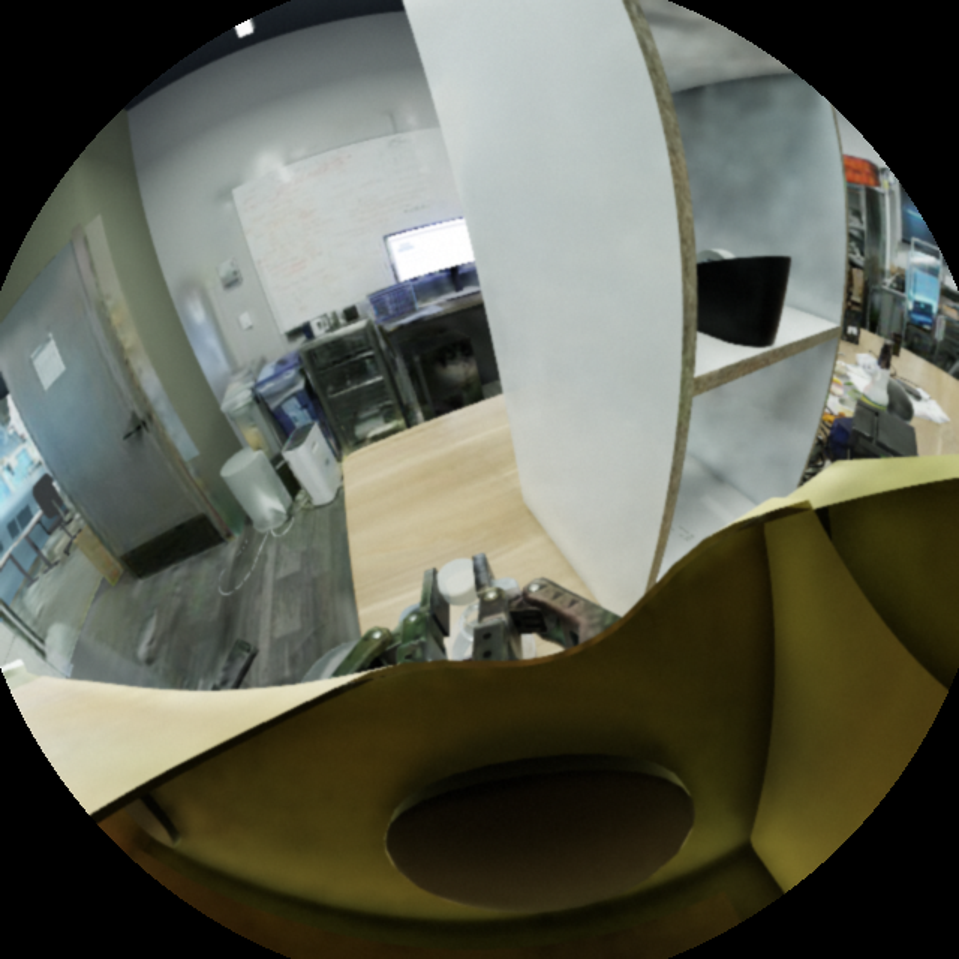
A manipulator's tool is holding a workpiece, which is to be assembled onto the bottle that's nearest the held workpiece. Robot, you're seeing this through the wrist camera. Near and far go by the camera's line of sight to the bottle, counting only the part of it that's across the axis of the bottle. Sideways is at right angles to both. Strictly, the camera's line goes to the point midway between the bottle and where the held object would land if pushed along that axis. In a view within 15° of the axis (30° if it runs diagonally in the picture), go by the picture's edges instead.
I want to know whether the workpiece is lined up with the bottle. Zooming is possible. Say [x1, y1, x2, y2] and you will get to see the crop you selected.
[380, 540, 530, 690]
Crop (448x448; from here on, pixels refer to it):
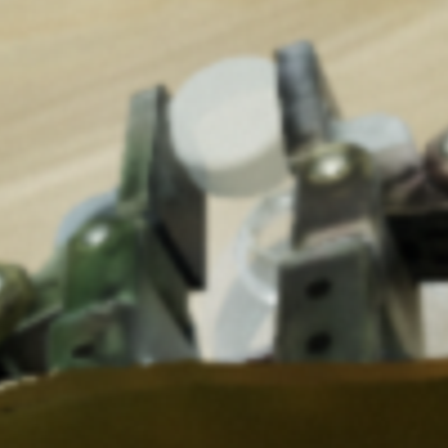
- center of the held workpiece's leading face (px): (248, 142)
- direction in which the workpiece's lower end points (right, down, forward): [0.31, 0.76, 0.57]
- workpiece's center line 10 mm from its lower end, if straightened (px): (235, 111)

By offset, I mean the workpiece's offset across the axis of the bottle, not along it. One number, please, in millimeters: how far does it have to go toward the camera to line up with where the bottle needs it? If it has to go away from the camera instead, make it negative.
-5 mm

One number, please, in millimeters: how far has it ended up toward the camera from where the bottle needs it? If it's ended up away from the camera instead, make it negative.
+5 mm
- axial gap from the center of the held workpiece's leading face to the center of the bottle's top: 3.8 cm
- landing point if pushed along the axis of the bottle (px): (292, 239)
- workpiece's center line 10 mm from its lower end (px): (229, 111)
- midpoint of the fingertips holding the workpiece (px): (237, 102)
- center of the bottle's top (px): (287, 221)
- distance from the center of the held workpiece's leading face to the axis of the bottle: 0.5 cm
